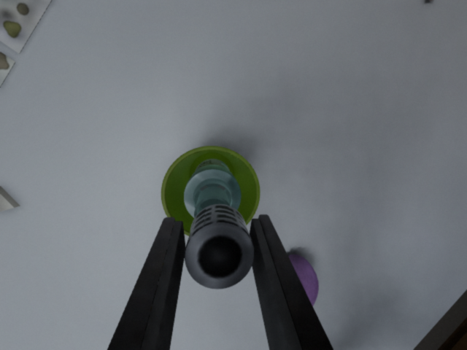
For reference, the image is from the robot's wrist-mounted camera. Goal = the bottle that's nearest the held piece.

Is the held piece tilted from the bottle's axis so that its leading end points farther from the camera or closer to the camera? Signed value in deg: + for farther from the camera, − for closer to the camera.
6
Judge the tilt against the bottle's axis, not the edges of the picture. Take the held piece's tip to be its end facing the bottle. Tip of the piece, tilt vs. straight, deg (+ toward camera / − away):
-6°
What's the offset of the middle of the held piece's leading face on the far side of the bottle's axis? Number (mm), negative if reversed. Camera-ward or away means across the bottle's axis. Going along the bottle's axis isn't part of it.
6
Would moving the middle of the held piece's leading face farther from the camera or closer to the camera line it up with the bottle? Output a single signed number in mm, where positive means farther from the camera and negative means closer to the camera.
-6
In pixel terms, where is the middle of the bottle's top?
(213, 214)
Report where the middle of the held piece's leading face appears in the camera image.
(218, 231)
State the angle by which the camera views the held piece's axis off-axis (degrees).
22°
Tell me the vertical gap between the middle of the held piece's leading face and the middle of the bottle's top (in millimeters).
7 mm
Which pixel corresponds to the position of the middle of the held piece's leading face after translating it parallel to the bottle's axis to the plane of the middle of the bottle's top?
(218, 224)
